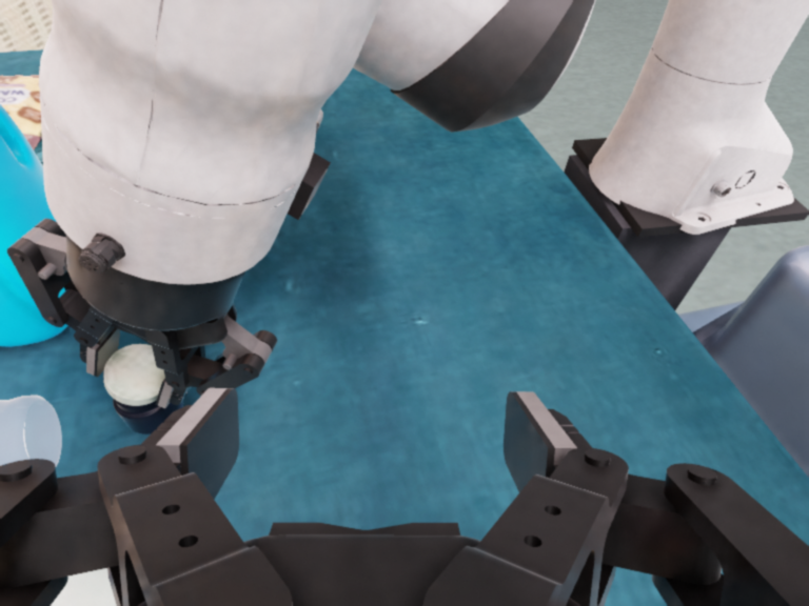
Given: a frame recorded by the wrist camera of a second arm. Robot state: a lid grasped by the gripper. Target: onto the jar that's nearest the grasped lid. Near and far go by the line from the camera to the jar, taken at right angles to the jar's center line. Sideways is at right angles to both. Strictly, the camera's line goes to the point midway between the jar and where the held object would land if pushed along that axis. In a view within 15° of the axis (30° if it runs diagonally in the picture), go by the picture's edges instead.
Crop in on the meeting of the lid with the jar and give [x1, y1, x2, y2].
[90, 300, 220, 430]
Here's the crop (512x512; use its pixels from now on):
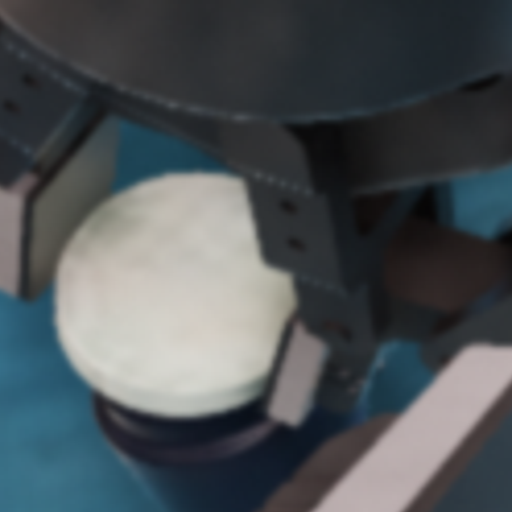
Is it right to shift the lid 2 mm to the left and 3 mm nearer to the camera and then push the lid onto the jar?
No. That move goes the wrong way. Swing the lid's upper end 13 degrees to the left and 21 degrees further from the camera, pivoting on its bottom. Shift the lid 2 mm to the left and 3 mm further from the camera. Then slide it straight on.
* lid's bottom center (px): (192, 304)
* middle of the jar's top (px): (194, 331)
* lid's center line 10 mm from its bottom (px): (195, 280)
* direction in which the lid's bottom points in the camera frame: [-0.44, 0.50, 0.74]
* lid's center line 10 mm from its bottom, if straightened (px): (171, 270)
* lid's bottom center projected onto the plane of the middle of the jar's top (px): (211, 335)
